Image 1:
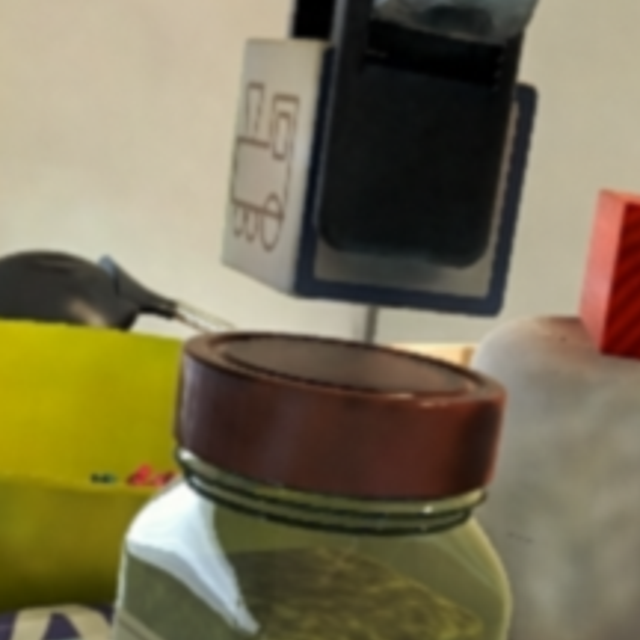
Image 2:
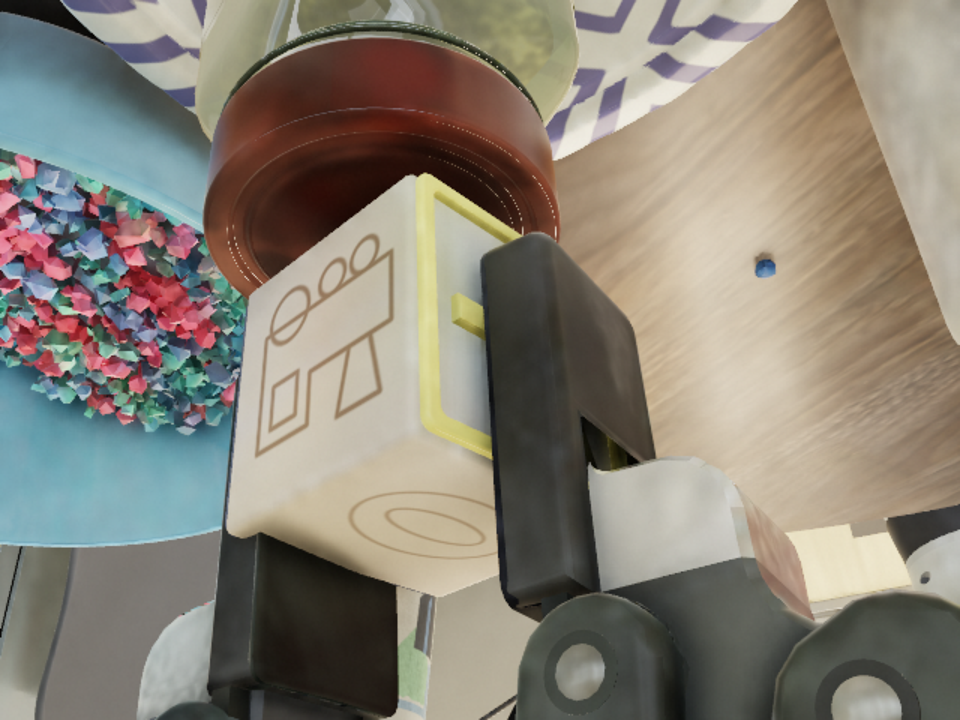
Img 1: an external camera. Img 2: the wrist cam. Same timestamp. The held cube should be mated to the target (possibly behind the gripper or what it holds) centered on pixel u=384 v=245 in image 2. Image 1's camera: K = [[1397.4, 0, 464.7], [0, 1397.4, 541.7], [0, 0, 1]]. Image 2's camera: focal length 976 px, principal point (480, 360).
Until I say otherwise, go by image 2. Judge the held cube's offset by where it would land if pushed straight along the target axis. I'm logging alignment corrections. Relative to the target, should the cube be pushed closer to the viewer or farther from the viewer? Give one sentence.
It should be pushed farther from the viewer.

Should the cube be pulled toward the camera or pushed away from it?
pushed

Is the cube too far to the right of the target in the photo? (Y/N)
Y

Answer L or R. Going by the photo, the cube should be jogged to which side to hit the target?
L

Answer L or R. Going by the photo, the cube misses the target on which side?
R
